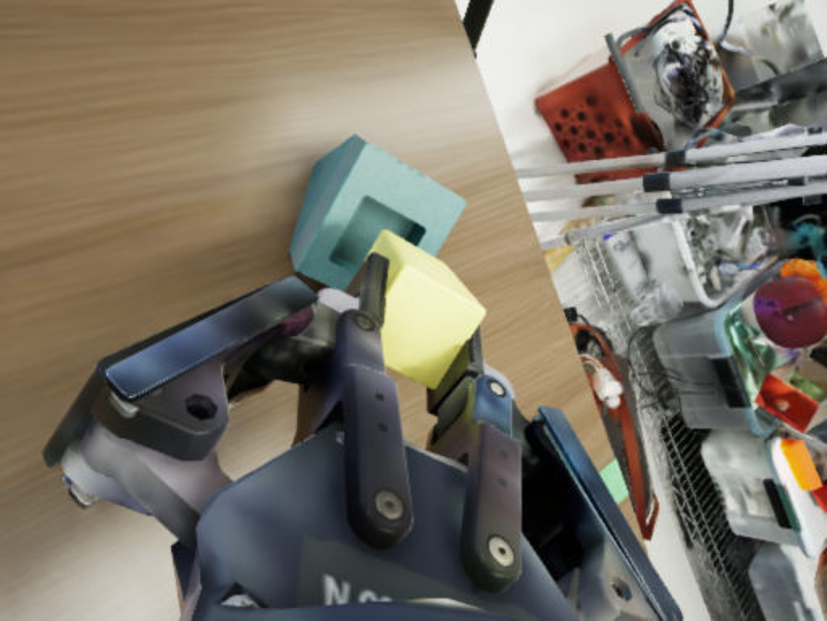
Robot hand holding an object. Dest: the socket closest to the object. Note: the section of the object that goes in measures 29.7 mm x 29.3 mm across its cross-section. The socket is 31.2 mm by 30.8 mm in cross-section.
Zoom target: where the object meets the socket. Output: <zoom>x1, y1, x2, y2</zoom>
<zoom>270, 120, 520, 370</zoom>
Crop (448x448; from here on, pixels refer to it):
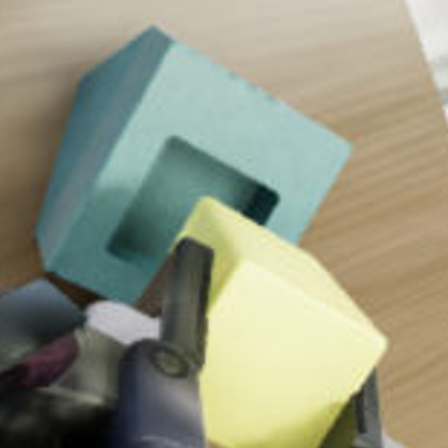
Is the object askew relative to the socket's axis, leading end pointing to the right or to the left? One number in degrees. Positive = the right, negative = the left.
6
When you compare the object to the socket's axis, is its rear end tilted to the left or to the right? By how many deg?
6 degrees left
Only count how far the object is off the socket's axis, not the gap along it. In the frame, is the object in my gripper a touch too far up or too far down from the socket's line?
down
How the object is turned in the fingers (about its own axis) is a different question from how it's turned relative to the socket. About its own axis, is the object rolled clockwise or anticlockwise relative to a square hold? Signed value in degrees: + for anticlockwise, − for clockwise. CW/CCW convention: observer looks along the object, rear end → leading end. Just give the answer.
-1
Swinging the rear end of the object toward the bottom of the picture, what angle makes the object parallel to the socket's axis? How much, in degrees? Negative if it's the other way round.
5
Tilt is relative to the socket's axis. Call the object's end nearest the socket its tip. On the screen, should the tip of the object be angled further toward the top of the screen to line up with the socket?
Yes
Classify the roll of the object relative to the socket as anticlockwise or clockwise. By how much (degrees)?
1 degree clockwise
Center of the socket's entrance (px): (194, 223)
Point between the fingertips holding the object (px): (249, 324)
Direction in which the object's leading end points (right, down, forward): [-0.15, -0.30, 0.94]
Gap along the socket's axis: 25.2 mm
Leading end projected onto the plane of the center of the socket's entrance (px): (202, 251)
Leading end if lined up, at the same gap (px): (217, 255)
